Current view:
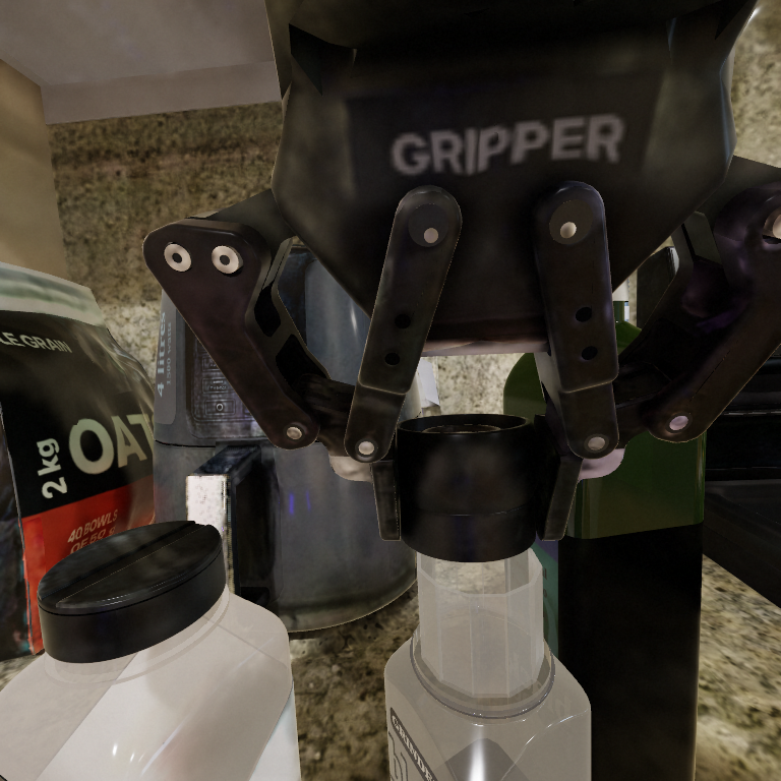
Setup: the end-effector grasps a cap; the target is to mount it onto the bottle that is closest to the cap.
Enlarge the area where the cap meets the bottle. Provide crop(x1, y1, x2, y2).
crop(320, 390, 640, 710)
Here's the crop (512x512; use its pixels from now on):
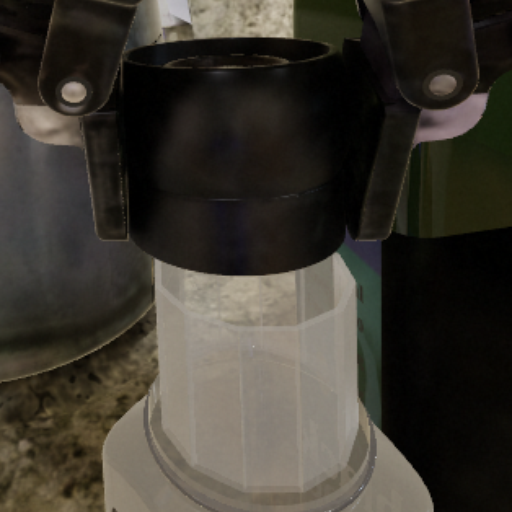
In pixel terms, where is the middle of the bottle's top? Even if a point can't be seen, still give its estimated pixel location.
(249, 269)
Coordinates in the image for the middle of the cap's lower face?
(233, 223)
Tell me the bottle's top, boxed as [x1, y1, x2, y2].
[153, 224, 353, 332]
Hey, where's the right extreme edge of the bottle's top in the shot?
(352, 274)
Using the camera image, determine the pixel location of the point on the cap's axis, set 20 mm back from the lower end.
(228, 135)
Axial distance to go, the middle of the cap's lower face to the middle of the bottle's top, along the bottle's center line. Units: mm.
6.1 mm
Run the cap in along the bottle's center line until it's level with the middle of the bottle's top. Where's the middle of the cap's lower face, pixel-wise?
(234, 249)
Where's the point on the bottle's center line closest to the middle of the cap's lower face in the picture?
(249, 242)
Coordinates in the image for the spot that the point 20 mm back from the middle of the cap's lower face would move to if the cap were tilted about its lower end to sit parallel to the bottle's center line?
(229, 137)
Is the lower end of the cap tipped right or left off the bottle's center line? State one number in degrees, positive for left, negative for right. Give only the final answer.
-1
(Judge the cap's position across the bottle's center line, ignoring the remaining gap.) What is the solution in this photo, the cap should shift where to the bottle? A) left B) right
B
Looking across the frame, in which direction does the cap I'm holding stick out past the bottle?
To the left.
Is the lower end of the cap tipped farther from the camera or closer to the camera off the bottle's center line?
closer
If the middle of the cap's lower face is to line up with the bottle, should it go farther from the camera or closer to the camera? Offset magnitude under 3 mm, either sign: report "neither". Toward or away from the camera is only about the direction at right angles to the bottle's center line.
closer
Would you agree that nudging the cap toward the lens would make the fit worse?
No
